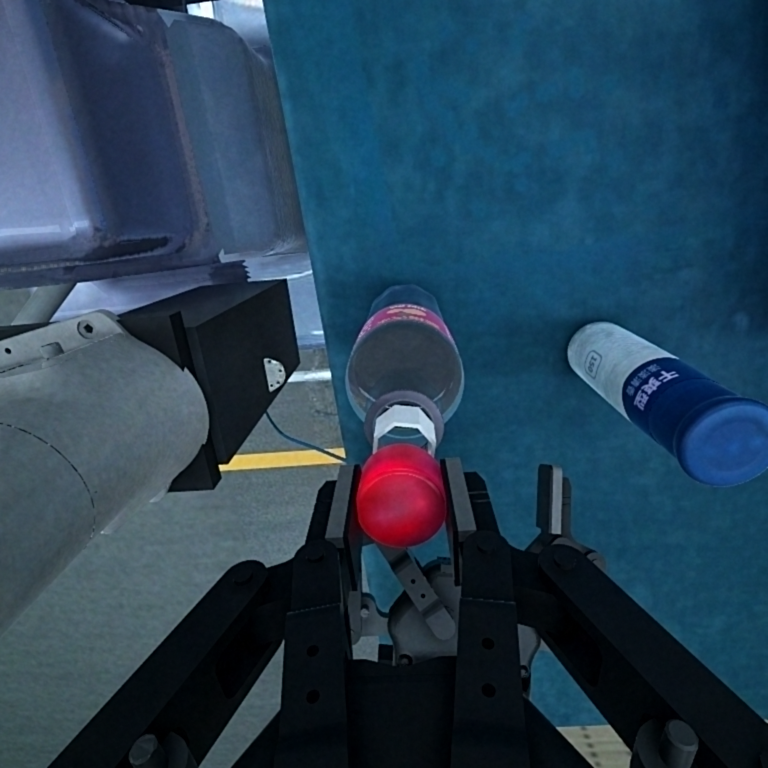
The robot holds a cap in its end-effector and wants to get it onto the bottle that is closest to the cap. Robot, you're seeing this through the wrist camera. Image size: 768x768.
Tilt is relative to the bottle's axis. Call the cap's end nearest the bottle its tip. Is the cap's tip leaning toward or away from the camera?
It's leaning away from the camera.
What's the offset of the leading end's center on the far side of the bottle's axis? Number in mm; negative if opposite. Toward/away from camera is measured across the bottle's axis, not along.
+9
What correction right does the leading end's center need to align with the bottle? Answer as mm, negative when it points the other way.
0
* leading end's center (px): (401, 482)
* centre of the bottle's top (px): (403, 451)
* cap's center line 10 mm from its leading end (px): (401, 496)
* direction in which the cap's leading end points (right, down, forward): [0.05, -0.26, 0.96]
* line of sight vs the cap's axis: 27 degrees
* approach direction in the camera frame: [0.05, -0.35, 0.94]
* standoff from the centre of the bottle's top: 7 mm
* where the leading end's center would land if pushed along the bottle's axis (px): (402, 472)
